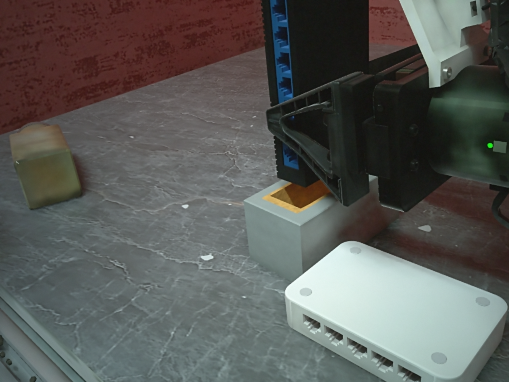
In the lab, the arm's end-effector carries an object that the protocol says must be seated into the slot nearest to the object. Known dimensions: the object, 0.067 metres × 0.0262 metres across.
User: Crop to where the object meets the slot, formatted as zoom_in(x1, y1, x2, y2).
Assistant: zoom_in(180, 0, 470, 290)
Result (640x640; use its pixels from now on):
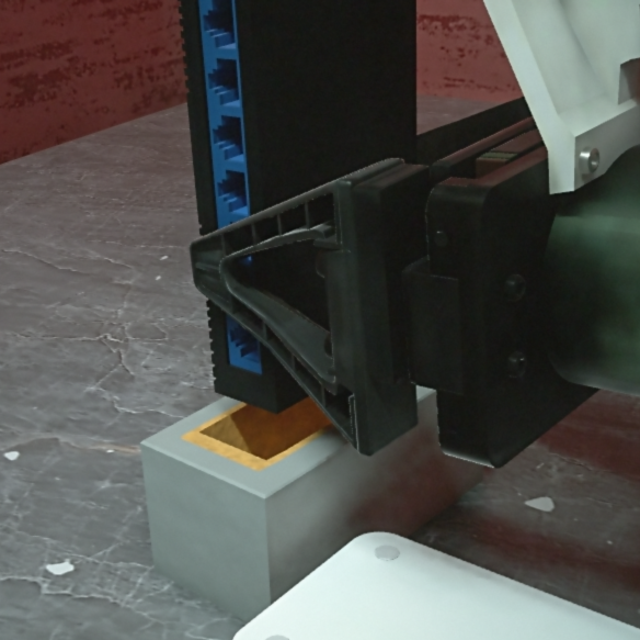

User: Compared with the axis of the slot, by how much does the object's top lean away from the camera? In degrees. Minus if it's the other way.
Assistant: 1

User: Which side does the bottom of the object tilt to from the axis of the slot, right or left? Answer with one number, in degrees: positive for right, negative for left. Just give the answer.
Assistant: 1

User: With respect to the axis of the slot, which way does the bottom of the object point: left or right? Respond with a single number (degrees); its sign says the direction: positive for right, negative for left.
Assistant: 1

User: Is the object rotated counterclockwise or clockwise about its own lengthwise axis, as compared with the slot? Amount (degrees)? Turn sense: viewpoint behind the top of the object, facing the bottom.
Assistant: 0 degrees

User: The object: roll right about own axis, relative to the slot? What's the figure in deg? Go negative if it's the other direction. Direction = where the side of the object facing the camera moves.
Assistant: 0

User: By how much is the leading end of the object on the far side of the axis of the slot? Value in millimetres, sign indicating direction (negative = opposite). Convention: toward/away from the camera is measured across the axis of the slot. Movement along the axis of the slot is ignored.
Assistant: 7.6

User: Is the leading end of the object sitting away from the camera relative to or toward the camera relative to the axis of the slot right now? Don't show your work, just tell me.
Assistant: Away

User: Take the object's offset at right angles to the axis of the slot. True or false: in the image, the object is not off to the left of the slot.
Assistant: True

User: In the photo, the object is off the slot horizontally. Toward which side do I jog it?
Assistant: The left side

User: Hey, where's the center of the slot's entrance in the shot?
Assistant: (308, 401)

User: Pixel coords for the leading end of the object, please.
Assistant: (318, 362)

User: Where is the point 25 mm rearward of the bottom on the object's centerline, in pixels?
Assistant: (314, 286)

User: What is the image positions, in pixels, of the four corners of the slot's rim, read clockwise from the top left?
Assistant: (197, 431), (342, 351), (412, 373), (267, 461)

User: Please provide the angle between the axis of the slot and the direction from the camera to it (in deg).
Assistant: 62 degrees

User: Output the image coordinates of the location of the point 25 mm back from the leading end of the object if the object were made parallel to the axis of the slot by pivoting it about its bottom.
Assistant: (316, 286)

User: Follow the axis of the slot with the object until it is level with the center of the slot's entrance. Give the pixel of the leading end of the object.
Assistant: (319, 390)
